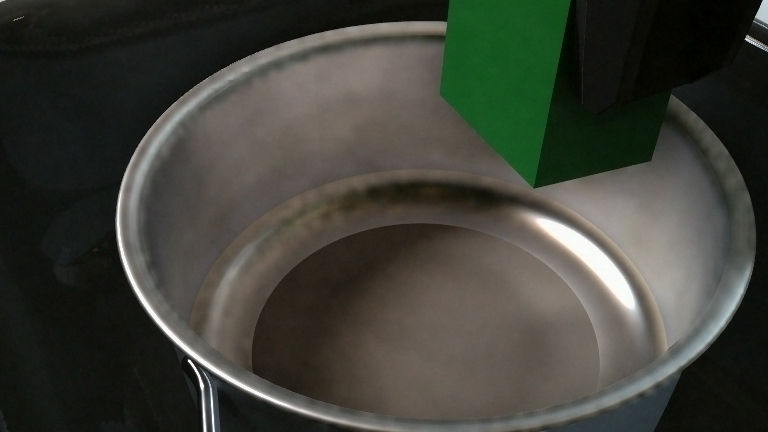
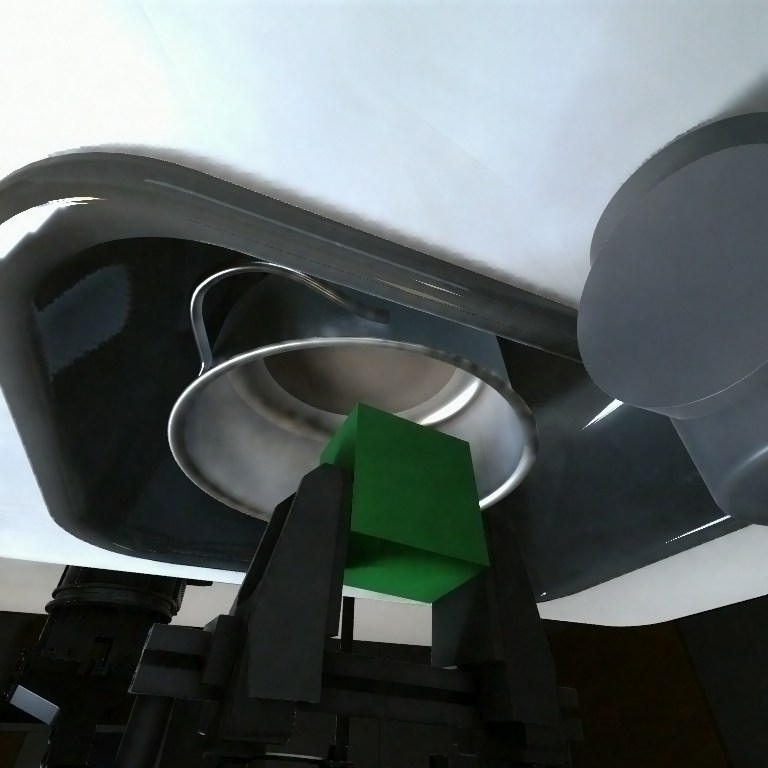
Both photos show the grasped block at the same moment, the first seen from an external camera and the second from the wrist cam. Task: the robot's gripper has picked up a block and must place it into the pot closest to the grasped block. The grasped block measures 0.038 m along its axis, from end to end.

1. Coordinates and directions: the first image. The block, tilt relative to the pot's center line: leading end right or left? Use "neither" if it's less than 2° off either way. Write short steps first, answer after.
Leading end at [540, 126]
20 mm back along its center line: [557, 33]
If it were straight, that would be at [553, 37]
The difference has a component of 4.9 px right
At about 5.46 px/mm, that's 4.9 / 5.46 = 0.9 mm
Its rear end leans asin(0.9 / 20) = 3° that way, so its leading end points left
So: Left

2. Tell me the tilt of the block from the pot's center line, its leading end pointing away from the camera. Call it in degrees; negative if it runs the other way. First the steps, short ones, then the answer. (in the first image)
Leading end at [540, 126]
20 mm back along its center line: [557, 33]
If it were straight, that would be at [553, 37]
The difference has a component of 4.8 px away from the camera
At about 2.68 px/mm, that's 4.8 / 2.68 = 1.8 mm
Its rear end leans asin(1.8 / 20) = 5° that way, so its leading end points toward the camera
So: -5

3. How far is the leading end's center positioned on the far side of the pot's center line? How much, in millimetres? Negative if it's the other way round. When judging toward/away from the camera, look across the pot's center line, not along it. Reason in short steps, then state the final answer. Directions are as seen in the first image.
The first image: leading end at [540, 126], pot at [431, 170]
The second image: leading end at [393, 448], pot at [355, 466]
Let g be the gap along the axis, d the offset away from the first image's camera, and s the offset to the right in the first image
s ≈ 20.7 mm
In the first image it looks 9.8 mm out along the axis: 0.78 g + 0.62 d - 0.05 s = 9.8
In the second image it looks -5.8 mm out along the axis: 0.87 g - 0.42 d - 0.27 s = -5.8
Solving: g = 5.1 mm, d = 11.1 mm
So: 11.1

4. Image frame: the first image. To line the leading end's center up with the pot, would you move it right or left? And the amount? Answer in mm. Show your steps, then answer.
Leading end at [540, 126], pot at [431, 170]
Gap along the axis ≈ 5.0 mm
Pushed straight in, it lands at [537, 146]
Its miss has a component of 103.2 px right
Scale that way ≈ 4.99 px/mm
Offset = 103.2 / 4.99 = 20.7 mm
So: Left, 20.7 mm
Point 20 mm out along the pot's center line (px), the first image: [434, 84]
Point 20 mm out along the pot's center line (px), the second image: [352, 522]
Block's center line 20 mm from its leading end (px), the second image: [394, 507]
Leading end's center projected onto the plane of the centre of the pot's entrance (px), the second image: [393, 434]
